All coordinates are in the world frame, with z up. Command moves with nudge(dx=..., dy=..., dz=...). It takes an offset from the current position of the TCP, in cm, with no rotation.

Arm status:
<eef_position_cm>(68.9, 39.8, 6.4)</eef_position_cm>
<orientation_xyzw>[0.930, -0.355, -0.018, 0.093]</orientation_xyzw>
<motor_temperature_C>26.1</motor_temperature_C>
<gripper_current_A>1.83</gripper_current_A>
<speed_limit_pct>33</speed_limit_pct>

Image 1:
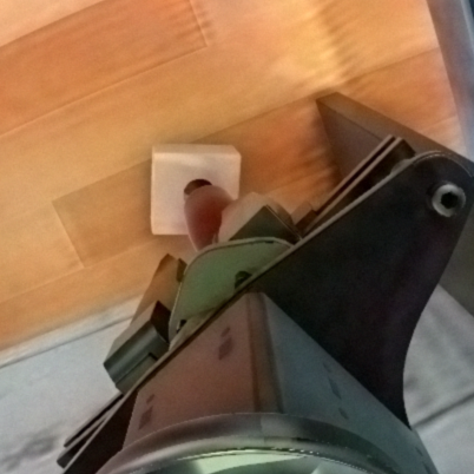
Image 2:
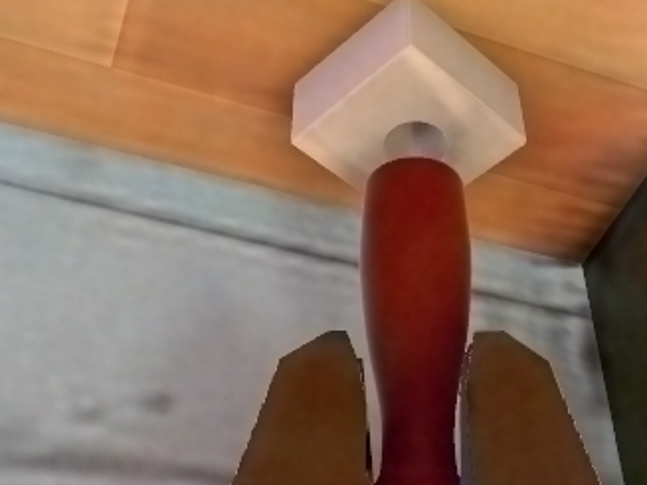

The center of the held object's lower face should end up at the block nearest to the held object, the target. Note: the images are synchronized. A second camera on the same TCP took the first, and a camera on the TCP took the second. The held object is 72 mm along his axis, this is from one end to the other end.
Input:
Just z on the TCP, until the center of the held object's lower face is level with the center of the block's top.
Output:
nudge(dx=0.0, dy=0.0, dz=-0.7)

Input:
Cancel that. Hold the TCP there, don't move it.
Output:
nudge(dx=0.0, dy=0.0, dz=0.0)

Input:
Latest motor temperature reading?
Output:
26.1 C
